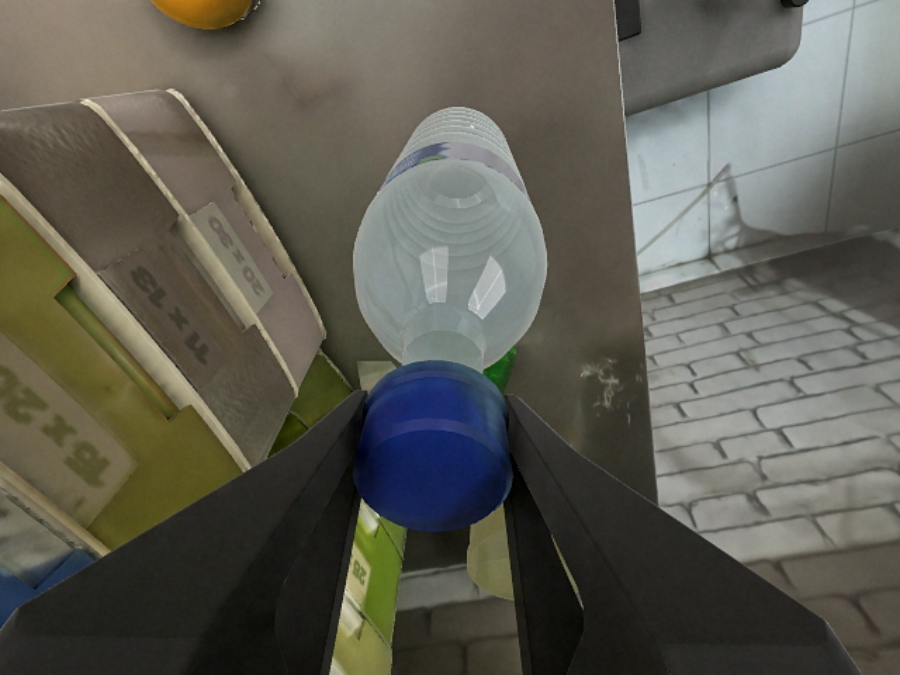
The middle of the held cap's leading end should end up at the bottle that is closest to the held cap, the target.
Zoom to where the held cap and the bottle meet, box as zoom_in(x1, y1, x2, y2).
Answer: zoom_in(360, 250, 660, 550)
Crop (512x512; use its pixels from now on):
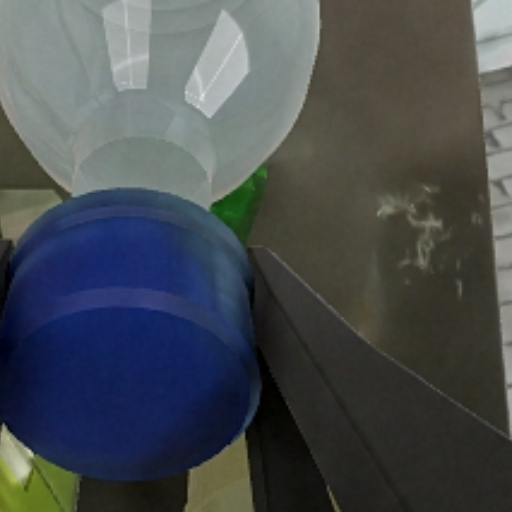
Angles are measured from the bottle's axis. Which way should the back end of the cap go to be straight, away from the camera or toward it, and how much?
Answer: Away from the camera, 2 degrees.
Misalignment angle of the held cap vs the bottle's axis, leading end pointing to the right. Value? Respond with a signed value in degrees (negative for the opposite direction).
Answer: -1
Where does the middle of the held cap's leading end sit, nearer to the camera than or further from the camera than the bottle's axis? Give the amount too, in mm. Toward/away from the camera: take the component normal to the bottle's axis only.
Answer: 7.6 mm nearer
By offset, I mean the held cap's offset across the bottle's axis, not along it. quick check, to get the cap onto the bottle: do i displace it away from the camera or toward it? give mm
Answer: away from the camera, 7.6 mm
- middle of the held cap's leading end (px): [129, 290]
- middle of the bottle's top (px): [141, 196]
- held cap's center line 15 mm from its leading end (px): [125, 369]
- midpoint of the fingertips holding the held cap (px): [129, 275]
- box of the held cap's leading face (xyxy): [6, 188, 253, 377]
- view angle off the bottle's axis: 36 degrees
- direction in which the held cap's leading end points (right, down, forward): [0.01, -0.51, 0.86]
